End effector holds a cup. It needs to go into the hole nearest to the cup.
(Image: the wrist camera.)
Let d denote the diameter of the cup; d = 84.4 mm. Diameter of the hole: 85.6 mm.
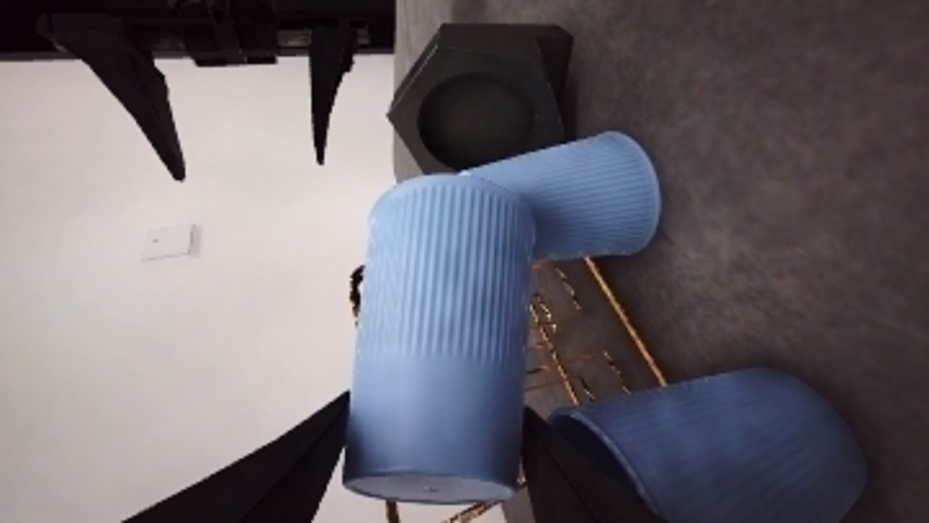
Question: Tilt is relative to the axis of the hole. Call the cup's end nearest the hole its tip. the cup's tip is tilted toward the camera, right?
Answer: yes

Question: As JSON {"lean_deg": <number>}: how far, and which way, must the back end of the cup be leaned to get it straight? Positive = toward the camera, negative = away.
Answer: {"lean_deg": 2}

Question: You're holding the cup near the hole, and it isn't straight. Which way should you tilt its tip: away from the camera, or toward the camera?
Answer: away

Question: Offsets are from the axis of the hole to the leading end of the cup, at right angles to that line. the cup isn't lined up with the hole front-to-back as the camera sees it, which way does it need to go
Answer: back, away from the camera

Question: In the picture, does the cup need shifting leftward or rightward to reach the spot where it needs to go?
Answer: It needs shifting rightward.
